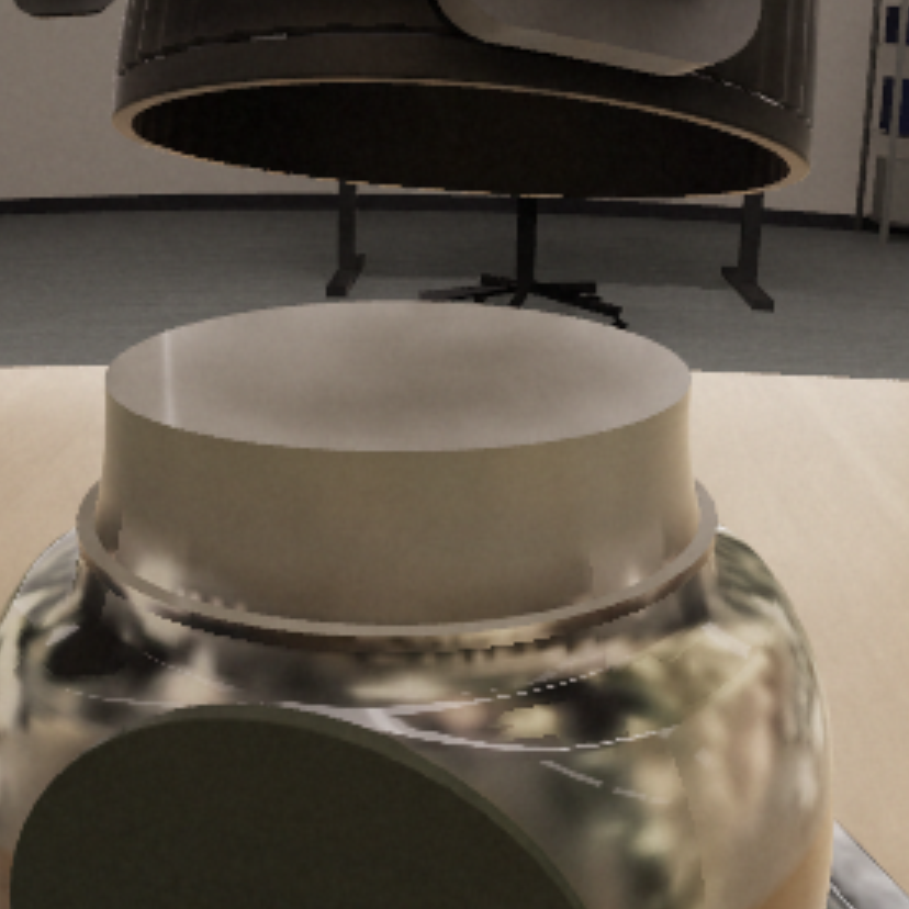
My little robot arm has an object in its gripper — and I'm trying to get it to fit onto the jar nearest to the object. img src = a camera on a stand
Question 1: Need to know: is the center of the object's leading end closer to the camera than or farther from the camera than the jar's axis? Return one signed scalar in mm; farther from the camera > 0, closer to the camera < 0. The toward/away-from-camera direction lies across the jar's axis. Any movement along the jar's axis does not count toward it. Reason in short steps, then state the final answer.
Bottom at (460, 151), jar at (397, 359)
Gap along the axis ≈ 19.6 mm
Pushed straight on, it lands at (454, 357)
Its miss has a component of 2.4 px farther from the camera
Scale that way ≈ 2.61 px/mm
Offset = 2.4 / 2.61 = 0.9 mm
Answer: 0.9

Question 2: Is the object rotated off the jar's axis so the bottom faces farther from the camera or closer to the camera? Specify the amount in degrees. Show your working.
If it were straight, the object would be seen about 85° from end-on
It's seen about 99° from end-on
Its upper end leans 99 - 85 = 14° farther from the camera, so its bottom points closer to the camera
Answer: Closer, 14°

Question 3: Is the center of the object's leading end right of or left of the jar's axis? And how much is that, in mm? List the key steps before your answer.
Bottom at (460, 151), jar at (397, 359)
Gap along the axis ≈ 19.6 mm
Pushed straight on, it lands at (454, 357)
Its miss has a component of 56.6 px right
Scale that way ≈ 10.59 px/mm
Offset = 56.6 / 10.59 = 5.3 mm
Answer: Right, 5.3 mm

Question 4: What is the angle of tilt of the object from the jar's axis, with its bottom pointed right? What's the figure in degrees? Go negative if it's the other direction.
-3

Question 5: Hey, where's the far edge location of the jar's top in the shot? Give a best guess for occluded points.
(403, 300)

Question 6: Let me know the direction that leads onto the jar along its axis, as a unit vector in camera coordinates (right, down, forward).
[-0.05, 0.92, 0.39]

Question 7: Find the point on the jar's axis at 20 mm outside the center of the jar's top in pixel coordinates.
(401, 147)

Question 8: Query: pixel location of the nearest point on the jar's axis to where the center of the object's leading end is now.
(401, 151)

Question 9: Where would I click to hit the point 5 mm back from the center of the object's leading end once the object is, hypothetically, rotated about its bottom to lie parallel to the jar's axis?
(461, 97)
